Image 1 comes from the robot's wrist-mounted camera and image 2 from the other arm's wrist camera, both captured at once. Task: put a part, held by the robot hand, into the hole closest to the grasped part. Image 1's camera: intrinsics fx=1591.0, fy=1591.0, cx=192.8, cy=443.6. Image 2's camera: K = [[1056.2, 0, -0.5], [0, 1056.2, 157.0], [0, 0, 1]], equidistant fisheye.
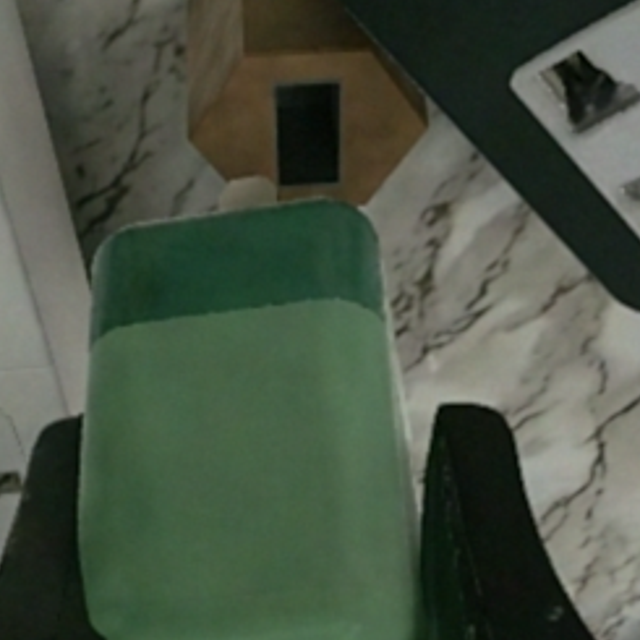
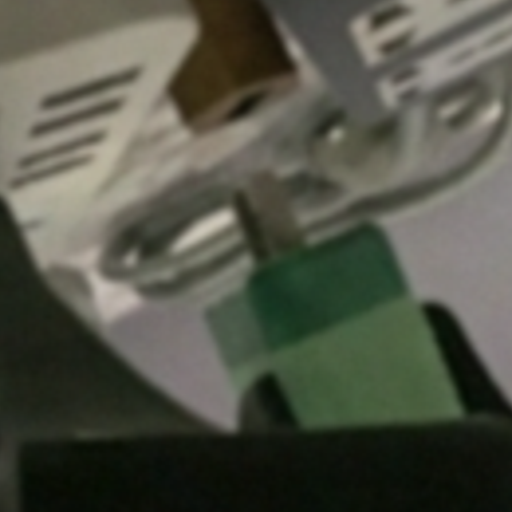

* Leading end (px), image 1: [259, 224]
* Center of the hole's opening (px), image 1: [308, 135]
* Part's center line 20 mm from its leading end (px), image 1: [263, 370]
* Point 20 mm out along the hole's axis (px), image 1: [317, 268]
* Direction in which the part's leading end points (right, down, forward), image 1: [0.00, -0.81, 0.59]
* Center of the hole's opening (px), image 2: [245, 106]
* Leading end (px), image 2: [248, 180]
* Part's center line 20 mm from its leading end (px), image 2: [292, 282]
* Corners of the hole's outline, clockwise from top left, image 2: [244, 95], [276, 85], [247, 115], [216, 126]
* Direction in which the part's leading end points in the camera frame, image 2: [-0.35, -0.90, 0.26]
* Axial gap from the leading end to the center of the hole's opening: 13.0 mm
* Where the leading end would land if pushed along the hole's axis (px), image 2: [218, 115]
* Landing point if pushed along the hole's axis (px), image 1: [255, 140]
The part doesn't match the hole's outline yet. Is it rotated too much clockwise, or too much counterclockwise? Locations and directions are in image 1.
It's rotated too much counterclockwise.
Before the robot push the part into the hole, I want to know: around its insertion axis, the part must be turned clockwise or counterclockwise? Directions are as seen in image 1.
Clockwise
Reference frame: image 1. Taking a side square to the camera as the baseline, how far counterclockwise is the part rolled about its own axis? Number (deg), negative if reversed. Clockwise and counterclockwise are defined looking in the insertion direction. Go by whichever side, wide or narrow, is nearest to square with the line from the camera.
9
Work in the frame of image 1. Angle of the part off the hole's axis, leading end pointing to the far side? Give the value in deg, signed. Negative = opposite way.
0
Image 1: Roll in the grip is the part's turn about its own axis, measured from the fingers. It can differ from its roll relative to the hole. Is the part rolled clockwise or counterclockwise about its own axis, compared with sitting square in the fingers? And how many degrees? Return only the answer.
10 degrees counterclockwise
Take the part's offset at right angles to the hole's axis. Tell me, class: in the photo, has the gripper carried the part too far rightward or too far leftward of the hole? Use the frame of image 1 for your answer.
It has carried it too far leftward.
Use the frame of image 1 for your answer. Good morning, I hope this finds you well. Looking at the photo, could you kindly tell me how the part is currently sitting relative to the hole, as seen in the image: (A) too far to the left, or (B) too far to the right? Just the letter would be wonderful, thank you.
A
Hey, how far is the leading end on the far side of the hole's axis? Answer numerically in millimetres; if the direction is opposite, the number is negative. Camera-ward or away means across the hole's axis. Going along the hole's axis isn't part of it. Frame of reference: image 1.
0.1
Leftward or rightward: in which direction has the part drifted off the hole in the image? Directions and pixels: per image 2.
Leftward
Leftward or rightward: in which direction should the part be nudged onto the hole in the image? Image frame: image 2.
Rightward
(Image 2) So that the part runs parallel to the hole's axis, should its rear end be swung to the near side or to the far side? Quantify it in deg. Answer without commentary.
0 degrees
